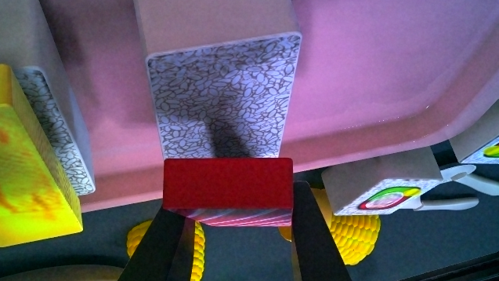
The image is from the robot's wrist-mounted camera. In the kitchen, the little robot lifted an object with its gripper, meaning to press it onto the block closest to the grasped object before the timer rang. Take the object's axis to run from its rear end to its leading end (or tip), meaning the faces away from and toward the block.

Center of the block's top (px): (224, 120)
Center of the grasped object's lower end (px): (241, 181)
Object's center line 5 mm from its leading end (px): (241, 200)
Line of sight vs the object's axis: 83°
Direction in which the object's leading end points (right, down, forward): [0.01, -0.98, 0.18]
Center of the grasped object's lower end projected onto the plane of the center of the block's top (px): (224, 111)
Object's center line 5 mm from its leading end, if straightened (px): (246, 199)

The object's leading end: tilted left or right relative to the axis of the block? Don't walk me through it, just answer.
Right

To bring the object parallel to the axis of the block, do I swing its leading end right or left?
Left

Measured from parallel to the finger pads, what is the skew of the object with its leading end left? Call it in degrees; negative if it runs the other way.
0

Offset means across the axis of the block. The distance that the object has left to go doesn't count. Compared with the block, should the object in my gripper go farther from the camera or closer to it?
It should go farther from the camera.

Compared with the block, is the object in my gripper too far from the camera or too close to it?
It's too close to the camera.

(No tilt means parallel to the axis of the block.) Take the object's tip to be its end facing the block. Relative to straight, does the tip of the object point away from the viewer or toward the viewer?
toward

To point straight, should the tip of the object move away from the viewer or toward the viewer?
away

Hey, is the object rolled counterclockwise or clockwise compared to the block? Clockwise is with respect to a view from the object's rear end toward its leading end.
Counterclockwise
